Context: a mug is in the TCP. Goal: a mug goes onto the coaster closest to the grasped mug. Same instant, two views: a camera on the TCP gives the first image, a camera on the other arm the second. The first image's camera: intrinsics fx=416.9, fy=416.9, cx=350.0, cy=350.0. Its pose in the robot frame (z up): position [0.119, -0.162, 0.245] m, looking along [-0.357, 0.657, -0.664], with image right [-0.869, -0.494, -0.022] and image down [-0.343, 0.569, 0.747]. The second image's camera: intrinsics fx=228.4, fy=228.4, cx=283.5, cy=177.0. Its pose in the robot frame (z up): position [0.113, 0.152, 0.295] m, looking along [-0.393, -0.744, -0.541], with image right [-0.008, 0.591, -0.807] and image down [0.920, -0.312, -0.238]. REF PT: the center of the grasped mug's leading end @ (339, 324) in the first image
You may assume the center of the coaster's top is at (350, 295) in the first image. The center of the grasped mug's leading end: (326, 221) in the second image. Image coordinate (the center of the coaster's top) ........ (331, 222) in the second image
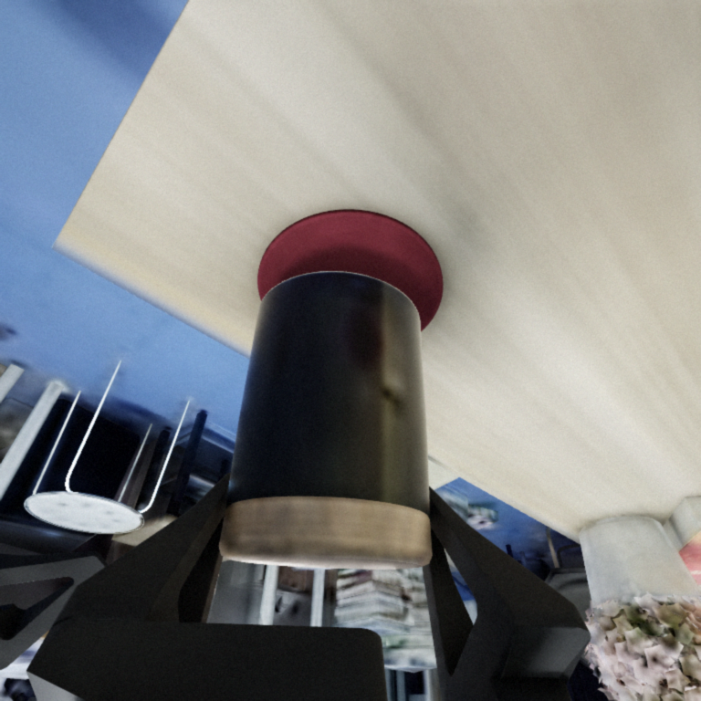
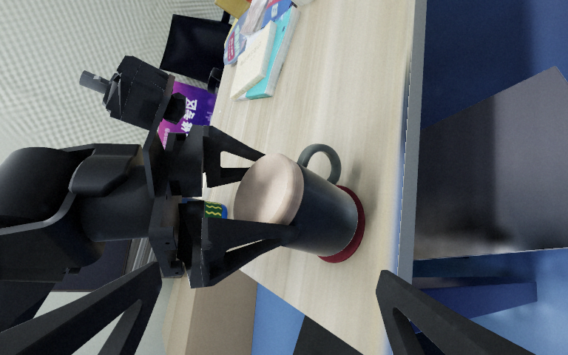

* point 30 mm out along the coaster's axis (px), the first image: (349, 338)
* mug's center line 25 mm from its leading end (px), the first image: (336, 369)
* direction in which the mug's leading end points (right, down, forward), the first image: [0.03, -0.86, 0.50]
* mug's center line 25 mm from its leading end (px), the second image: (313, 215)
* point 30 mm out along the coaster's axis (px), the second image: (312, 218)
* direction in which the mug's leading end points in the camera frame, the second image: [0.68, 0.37, 0.63]
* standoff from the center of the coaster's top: 15 mm
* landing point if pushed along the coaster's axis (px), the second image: (335, 222)
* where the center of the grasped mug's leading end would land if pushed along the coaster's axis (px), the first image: (340, 303)
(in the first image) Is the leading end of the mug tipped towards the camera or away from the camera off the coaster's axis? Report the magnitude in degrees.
towards, 12°
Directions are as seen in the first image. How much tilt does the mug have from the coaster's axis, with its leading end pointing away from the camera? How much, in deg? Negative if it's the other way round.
-12
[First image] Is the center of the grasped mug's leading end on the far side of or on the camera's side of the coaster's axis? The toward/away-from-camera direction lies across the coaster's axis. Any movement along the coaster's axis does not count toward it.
far side
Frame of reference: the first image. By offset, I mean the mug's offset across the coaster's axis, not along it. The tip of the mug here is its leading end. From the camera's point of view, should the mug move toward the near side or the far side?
Toward the near side.
